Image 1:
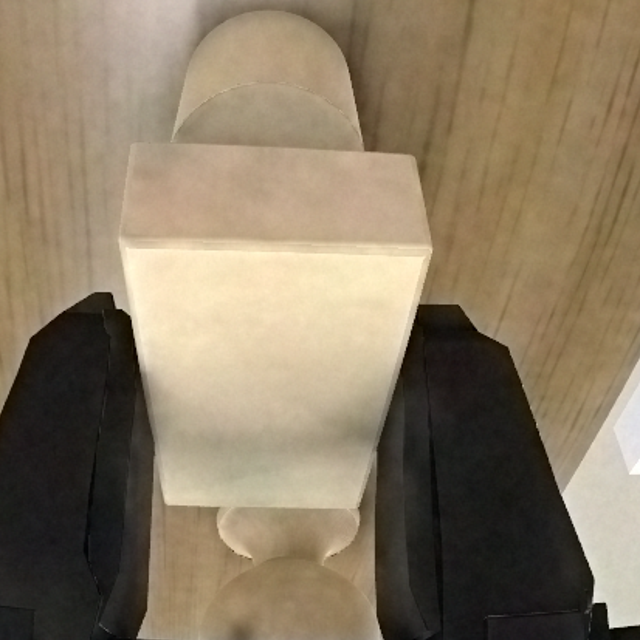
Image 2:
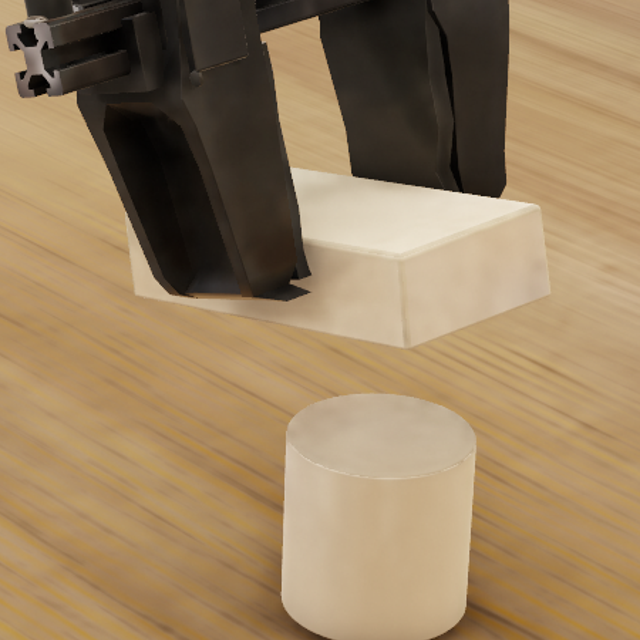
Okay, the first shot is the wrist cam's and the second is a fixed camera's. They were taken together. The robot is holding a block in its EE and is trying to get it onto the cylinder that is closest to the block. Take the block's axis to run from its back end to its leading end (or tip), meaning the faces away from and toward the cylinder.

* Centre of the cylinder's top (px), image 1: (266, 174)
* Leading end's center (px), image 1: (268, 319)
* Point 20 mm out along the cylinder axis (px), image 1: (266, 258)
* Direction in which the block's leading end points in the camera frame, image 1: [0.03, -0.79, 0.62]
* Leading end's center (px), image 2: (336, 296)
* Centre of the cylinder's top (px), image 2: (381, 433)
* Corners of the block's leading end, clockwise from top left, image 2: (133, 296), (271, 246), (551, 295), (411, 352)
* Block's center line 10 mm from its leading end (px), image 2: (330, 233)
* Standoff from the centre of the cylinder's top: 20 mm
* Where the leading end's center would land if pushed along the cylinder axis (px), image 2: (332, 413)
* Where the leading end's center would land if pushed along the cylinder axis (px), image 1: (268, 230)

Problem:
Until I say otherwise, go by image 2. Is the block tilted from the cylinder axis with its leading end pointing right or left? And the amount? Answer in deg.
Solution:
8° right

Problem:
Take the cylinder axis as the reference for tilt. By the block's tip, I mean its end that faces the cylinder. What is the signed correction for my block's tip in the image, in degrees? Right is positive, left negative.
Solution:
-8°

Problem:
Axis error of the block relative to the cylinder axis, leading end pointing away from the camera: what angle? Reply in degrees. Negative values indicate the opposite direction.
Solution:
-7

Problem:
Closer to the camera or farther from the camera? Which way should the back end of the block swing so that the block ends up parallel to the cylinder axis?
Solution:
Closer

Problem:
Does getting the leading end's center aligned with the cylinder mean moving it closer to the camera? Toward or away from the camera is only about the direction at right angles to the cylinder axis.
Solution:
Yes

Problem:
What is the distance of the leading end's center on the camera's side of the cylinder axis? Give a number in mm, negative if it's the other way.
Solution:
-7

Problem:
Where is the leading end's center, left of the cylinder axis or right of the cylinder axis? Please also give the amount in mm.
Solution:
8 mm left

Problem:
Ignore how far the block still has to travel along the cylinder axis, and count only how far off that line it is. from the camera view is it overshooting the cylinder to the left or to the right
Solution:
to the left
